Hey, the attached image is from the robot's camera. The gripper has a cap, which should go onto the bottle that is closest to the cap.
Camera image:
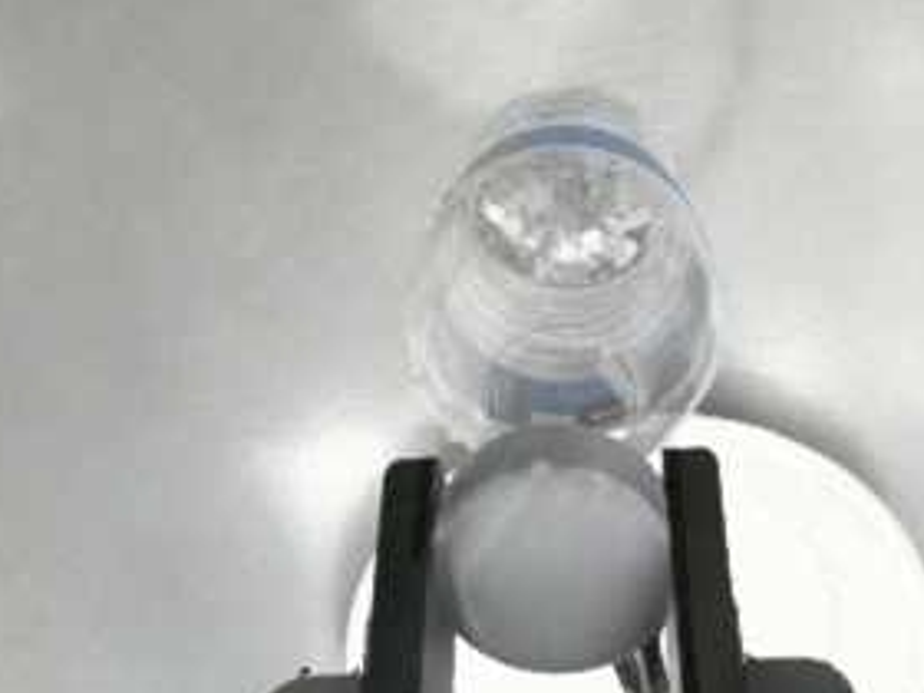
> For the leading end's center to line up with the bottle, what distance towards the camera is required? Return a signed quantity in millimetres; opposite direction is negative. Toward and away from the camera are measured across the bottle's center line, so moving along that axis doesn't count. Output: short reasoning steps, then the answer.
Leading end at (556, 526), bottle at (560, 430)
Gap along the axis ≈ 25.5 mm
Pushed straight on, it lands at (559, 439)
Its miss has a component of 9.6 px further from the camera
Scale that way ≈ 6.18 px/mm
Offset = 9.6 / 6.18 = 1.6 mm
Final answer: 1.6
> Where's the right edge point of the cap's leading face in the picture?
(674, 530)
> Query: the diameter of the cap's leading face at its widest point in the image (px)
236
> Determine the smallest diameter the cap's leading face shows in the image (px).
202
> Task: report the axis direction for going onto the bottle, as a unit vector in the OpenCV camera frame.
[0.04, -0.41, 0.91]
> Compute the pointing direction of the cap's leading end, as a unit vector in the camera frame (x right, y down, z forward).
[0.05, -0.42, 0.91]
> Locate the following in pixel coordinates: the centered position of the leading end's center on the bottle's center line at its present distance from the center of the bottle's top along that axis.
(557, 515)
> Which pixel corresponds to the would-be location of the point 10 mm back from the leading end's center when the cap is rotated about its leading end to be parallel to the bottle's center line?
(555, 569)
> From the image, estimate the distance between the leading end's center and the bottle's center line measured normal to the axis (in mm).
1.5
